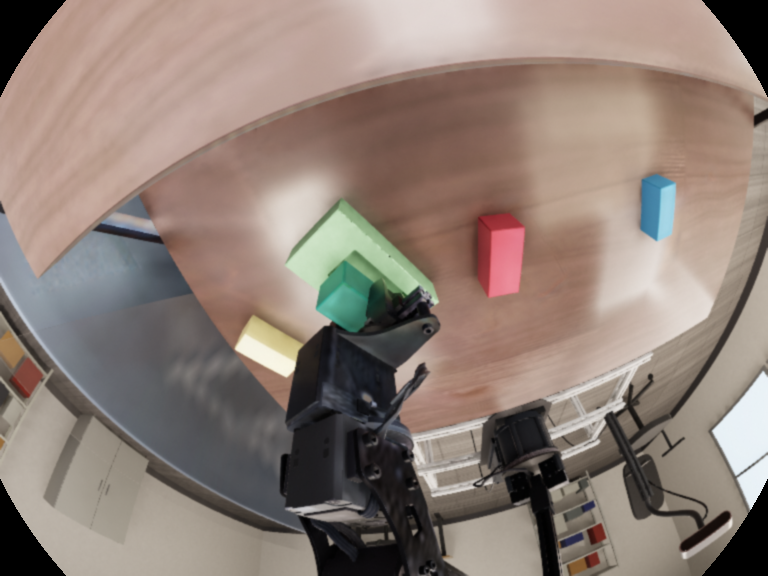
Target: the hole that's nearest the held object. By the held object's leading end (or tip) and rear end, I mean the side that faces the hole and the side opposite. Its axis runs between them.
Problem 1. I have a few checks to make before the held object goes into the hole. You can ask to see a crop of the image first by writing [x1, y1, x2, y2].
[290, 210, 450, 370]
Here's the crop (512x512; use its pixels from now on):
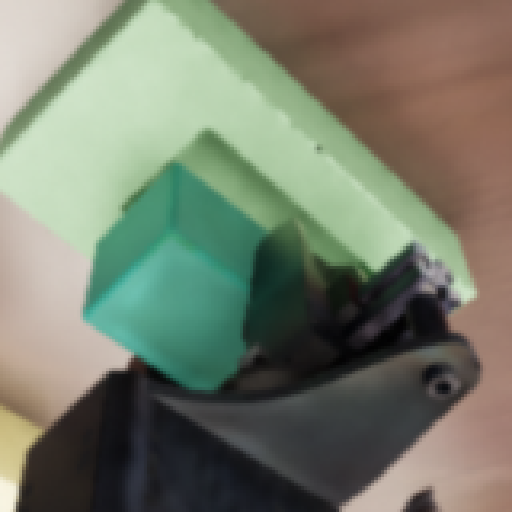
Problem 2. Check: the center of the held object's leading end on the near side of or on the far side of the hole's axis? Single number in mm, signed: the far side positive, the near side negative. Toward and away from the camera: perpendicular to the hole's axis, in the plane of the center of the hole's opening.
2.7
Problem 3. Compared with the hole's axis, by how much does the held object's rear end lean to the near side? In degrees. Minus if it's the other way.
1
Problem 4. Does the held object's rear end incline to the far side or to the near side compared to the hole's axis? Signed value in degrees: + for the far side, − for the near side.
-1
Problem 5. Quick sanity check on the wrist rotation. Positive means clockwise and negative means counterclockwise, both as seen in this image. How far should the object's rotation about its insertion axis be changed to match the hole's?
2°
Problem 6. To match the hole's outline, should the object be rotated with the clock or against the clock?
with
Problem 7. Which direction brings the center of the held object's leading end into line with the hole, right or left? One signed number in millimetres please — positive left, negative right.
-5.3
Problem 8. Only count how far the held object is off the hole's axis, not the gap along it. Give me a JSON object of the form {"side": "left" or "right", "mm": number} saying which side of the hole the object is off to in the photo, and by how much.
{"side": "left", "mm": 5.3}
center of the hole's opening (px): (258, 248)
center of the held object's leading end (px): (235, 276)
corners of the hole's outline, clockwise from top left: (117, 209), (207, 125), (390, 285), (301, 353)
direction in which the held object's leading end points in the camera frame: [-0.07, -0.55, 0.83]
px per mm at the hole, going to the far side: 3.5
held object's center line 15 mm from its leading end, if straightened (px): (235, 316)
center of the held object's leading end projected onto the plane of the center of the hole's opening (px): (235, 258)
